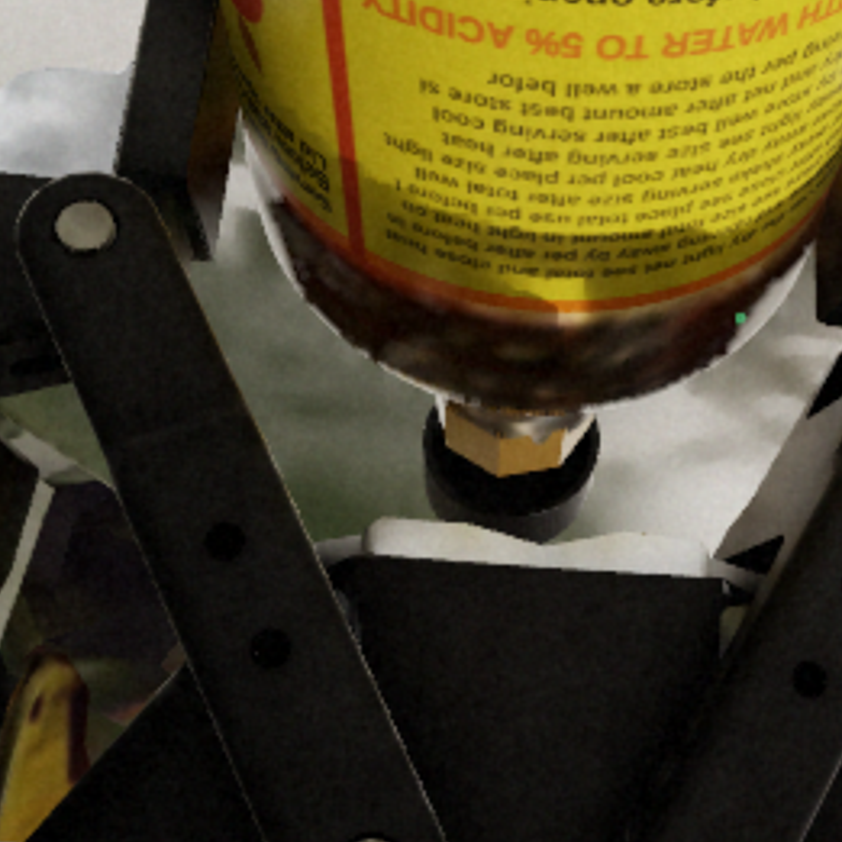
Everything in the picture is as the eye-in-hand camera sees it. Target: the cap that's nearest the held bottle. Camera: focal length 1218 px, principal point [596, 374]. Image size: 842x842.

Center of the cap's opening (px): [511, 436]
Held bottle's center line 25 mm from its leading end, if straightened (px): [522, 320]
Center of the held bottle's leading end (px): [513, 408]
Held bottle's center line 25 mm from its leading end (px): [519, 321]
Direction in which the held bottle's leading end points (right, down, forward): [-0.10, 0.54, 0.84]
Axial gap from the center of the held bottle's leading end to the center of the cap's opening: 11.9 mm
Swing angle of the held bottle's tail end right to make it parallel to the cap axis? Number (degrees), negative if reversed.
1
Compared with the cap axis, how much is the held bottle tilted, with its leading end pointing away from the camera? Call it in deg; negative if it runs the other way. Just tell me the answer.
0
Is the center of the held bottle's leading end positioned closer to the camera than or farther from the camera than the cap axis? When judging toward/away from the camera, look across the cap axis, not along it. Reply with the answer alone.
Closer
